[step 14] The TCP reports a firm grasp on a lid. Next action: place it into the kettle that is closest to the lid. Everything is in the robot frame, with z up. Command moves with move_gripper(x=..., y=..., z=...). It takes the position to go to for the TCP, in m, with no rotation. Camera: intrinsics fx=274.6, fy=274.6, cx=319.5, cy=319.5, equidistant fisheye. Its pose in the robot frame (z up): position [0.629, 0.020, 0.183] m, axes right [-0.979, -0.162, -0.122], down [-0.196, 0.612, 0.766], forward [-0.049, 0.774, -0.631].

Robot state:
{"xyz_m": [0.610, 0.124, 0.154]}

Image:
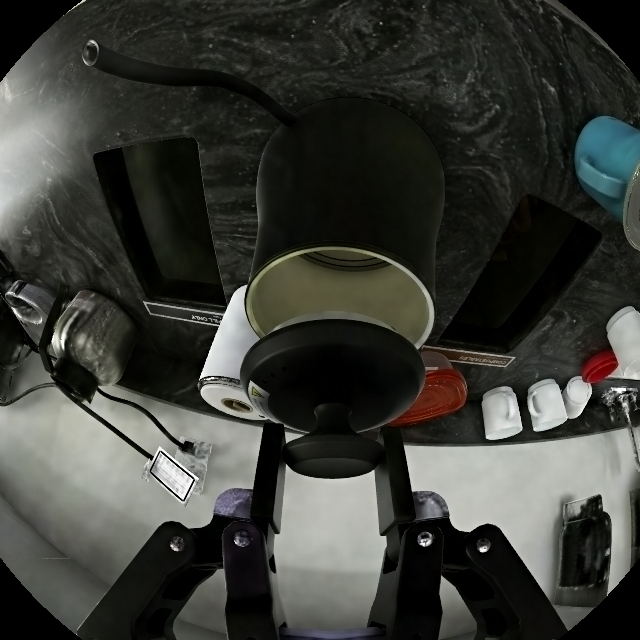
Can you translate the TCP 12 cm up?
move_gripper(x=0.610, y=0.124, z=0.274)
